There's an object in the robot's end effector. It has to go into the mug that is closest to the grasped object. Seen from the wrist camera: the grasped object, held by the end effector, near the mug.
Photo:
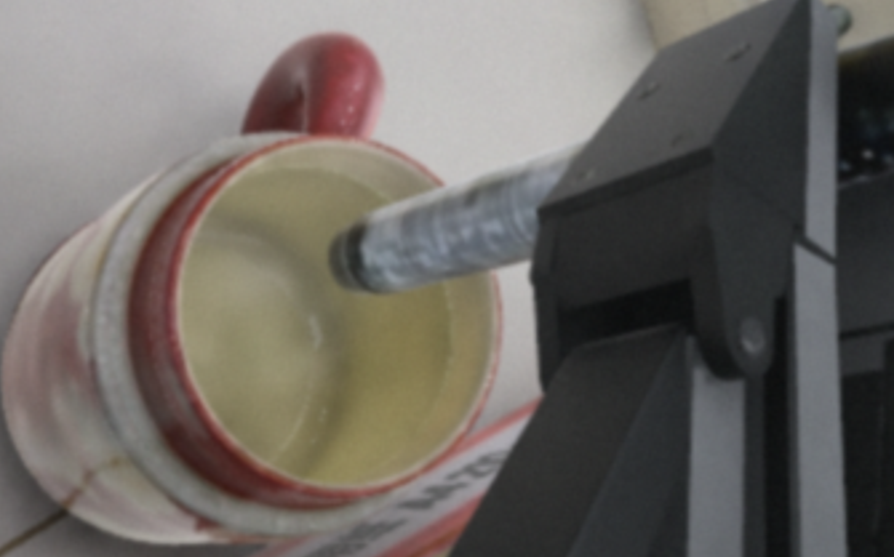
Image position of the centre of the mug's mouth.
x=357, y=306
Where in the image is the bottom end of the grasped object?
x=357, y=260
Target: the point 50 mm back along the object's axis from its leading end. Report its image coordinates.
x=506, y=216
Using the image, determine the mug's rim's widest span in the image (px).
343 px
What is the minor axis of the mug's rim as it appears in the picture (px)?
311 px
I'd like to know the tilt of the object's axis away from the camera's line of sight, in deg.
33°
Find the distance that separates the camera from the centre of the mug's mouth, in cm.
22.5 cm
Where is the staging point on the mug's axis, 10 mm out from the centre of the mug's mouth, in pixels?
x=381, y=297
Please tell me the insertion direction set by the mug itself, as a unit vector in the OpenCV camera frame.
[-0.71, 0.29, 0.64]
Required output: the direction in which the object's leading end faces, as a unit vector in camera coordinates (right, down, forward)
[-0.74, 0.23, 0.63]
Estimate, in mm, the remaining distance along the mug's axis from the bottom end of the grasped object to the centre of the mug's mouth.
4.2 mm
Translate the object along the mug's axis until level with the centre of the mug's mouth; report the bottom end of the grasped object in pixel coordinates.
x=347, y=264
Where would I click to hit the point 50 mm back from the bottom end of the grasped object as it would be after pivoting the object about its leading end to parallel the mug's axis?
x=496, y=200
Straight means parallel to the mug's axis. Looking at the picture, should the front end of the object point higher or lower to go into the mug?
lower
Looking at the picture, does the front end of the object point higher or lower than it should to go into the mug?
higher
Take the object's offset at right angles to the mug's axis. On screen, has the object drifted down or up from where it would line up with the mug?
Up
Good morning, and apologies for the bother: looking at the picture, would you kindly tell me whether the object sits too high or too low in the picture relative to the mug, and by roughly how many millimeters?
Too high, by 9.3 mm
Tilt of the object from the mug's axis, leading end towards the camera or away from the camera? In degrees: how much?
towards, 1°
